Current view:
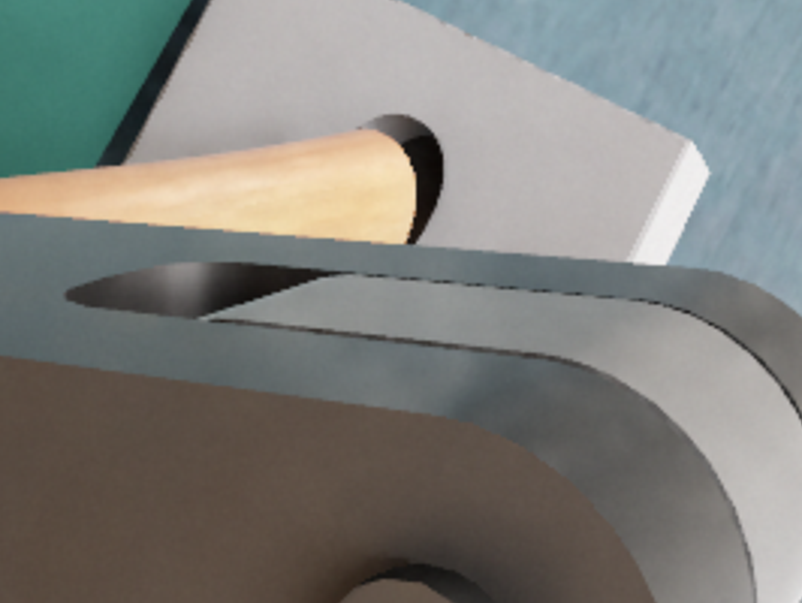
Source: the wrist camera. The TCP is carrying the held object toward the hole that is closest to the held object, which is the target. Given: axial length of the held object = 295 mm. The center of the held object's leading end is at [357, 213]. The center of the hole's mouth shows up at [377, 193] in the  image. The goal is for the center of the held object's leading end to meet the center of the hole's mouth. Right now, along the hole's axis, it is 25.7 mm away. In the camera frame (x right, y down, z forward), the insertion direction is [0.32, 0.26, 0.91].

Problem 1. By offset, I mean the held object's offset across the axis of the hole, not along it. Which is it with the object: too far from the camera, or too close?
Too close to the camera, 5 mm.

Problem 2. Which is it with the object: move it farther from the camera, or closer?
Move it farther from the camera, 5 mm.

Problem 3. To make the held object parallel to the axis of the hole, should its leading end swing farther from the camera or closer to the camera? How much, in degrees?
7° farther

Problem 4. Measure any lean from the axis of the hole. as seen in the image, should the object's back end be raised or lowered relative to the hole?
it should be raised.

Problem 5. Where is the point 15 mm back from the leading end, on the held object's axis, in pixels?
[311, 224]

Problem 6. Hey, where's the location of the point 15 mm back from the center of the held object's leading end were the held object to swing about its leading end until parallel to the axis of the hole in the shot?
[331, 203]

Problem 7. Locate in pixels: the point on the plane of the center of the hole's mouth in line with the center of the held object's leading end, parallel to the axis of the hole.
[396, 228]
